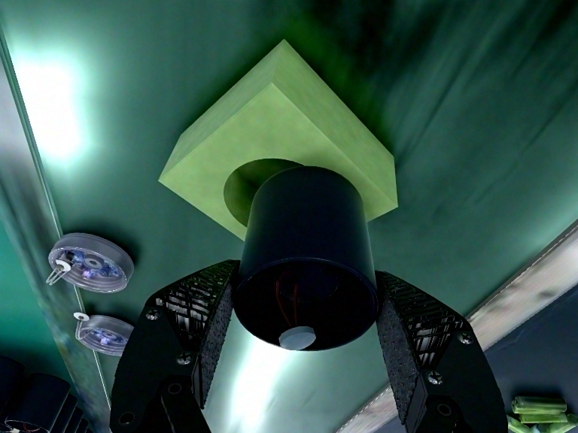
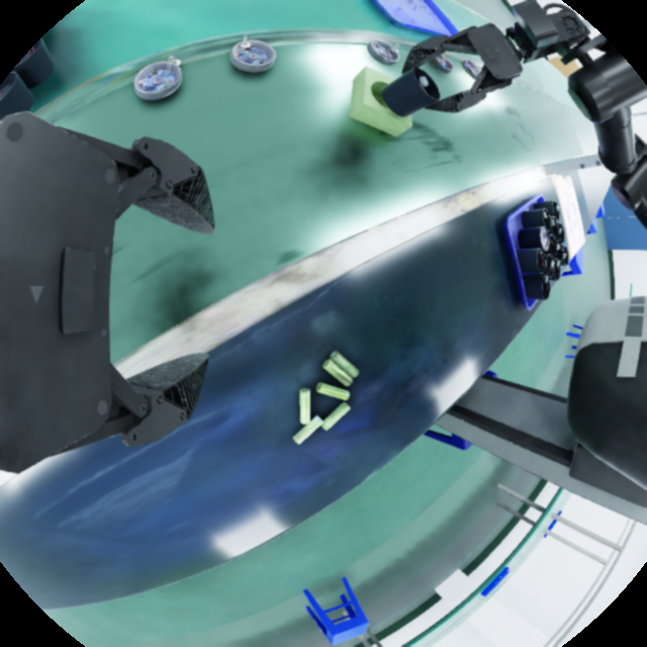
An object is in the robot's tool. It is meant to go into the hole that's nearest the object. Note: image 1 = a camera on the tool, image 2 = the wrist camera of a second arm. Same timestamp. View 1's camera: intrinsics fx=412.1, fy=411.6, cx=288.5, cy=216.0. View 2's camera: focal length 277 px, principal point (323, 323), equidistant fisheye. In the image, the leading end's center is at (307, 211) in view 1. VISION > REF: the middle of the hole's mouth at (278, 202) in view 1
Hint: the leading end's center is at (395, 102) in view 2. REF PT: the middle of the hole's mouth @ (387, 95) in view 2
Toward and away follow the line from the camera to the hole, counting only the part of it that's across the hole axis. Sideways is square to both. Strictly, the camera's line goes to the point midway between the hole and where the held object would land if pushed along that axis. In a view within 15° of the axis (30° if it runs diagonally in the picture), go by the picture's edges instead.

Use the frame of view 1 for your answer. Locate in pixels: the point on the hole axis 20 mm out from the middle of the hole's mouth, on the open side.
(273, 228)
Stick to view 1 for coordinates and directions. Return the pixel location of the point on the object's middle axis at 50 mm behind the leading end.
(306, 277)
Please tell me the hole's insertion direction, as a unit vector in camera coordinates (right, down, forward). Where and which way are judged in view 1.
[0.12, -0.73, 0.68]
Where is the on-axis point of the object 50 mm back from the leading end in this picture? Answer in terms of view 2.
(418, 88)
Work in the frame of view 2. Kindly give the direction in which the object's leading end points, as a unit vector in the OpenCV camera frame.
[-0.54, -0.06, 0.84]
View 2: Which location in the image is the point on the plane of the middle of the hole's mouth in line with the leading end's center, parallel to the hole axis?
(393, 103)
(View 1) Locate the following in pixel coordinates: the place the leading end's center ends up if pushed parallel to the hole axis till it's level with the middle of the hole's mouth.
(308, 205)
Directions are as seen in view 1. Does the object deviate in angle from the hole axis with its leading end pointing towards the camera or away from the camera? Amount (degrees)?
away, 9°
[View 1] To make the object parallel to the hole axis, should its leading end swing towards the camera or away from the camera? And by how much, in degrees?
towards, 9°
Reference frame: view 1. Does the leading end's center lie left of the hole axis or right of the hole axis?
right
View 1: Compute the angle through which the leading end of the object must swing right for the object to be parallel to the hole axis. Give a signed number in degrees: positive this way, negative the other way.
+3
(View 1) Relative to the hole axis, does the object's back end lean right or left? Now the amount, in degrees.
right, 3°
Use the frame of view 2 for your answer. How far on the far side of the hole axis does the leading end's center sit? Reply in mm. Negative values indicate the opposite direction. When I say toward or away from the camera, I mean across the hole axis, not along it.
-4
